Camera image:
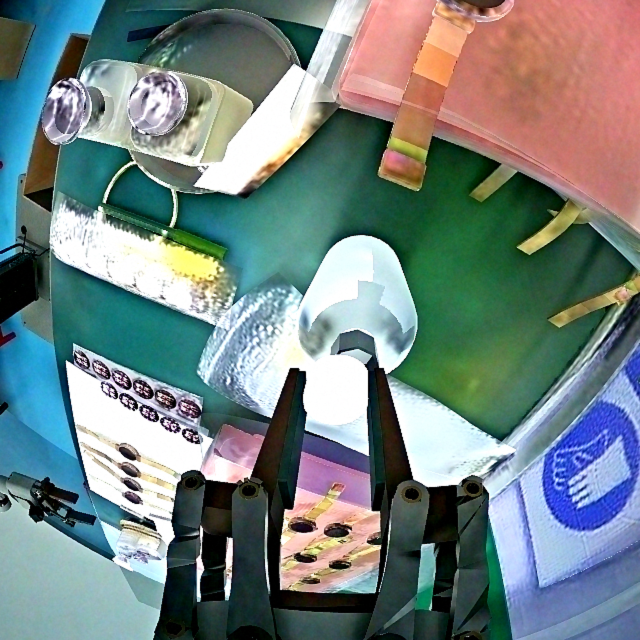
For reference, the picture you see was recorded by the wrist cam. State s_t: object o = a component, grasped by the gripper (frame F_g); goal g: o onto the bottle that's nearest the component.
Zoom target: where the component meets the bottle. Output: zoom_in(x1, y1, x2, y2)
zoom_in(270, 330, 400, 460)
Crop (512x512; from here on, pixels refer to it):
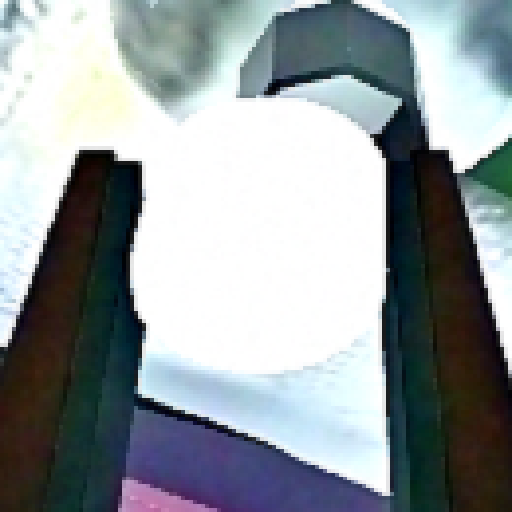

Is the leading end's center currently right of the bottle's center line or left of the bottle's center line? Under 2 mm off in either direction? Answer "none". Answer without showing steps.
left

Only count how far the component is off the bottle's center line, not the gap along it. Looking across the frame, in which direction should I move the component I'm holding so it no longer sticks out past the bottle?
To the right.

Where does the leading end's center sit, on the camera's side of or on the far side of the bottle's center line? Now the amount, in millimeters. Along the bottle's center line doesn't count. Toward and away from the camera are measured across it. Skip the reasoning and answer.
4 mm to the far side

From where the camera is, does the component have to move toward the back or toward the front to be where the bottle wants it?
front

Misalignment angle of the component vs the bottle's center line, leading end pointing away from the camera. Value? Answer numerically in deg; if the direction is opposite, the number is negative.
-7

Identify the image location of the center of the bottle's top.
(335, 146)

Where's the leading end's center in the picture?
(269, 187)

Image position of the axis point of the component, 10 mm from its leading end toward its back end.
(266, 249)

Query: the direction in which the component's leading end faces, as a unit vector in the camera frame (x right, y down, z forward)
[0.07, -0.57, 0.82]

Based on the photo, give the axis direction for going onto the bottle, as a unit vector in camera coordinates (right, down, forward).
[0.08, -0.47, 0.88]

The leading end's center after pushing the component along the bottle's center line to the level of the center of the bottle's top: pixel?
(270, 173)

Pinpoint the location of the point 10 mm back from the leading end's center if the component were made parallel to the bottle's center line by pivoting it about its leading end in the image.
(266, 241)
